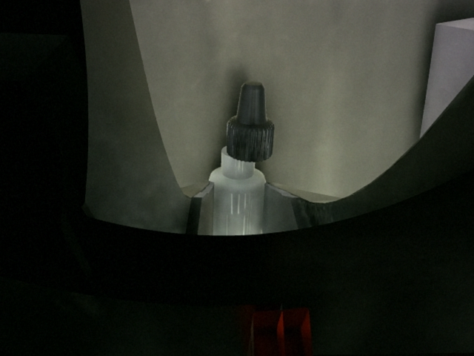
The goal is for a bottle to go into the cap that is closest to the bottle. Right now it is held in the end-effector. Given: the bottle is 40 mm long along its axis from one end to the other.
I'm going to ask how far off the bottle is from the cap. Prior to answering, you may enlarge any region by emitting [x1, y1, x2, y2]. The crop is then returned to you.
[170, 110, 340, 280]
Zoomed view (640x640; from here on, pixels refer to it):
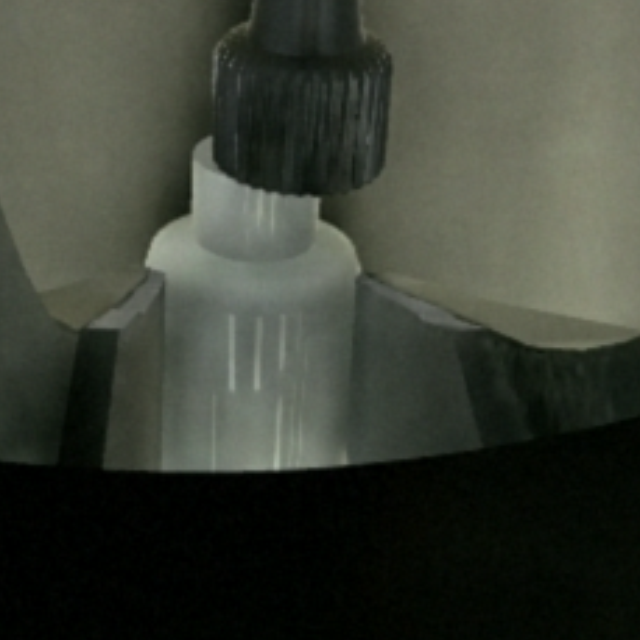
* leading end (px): x=257, y=154
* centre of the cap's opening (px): x=298, y=161
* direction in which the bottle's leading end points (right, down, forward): [0.04, -0.88, -0.47]
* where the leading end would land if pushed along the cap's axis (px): x=257, y=151
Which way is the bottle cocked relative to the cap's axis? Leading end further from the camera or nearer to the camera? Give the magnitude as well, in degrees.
further, 2°
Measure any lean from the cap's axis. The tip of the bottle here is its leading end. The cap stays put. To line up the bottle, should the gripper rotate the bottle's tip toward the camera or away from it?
Rotate the tip 2° toward the camera.
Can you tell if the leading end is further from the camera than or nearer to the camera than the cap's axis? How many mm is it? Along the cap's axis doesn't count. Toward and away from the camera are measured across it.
further, 1.7 mm
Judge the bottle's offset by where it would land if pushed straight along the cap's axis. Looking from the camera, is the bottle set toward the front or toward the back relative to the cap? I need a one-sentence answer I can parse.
It is set toward the back.
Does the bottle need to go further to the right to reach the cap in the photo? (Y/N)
Y
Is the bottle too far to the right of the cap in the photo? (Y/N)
N
